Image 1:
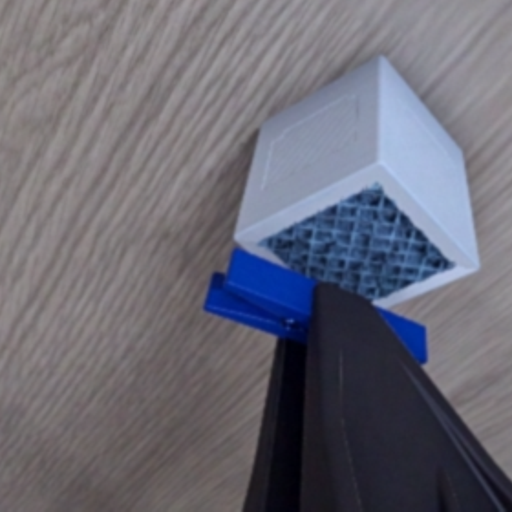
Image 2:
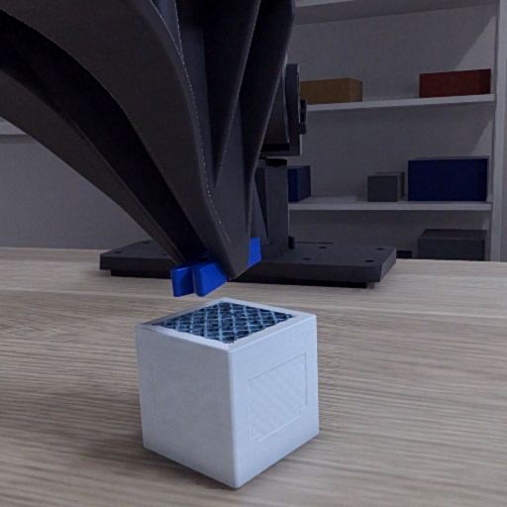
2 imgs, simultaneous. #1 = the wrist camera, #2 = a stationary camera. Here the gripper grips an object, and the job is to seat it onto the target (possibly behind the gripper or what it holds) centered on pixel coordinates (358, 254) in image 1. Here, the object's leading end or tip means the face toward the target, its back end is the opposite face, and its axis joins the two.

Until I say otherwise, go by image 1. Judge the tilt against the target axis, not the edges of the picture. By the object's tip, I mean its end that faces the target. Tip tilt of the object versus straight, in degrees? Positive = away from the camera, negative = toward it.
-3°
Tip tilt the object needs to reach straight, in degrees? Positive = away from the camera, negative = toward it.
+3°
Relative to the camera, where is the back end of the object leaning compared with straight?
Away from the camera
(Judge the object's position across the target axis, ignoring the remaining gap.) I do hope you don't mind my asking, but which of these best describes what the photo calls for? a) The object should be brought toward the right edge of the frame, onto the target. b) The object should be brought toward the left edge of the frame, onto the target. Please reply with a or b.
a
